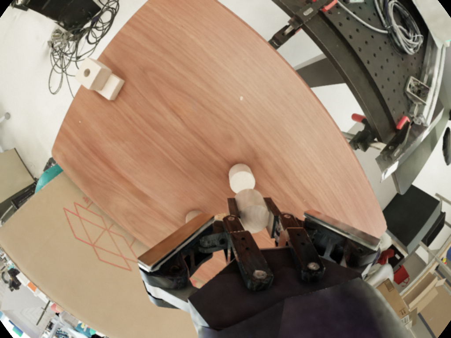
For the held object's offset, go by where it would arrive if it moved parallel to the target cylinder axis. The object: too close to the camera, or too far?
Too far
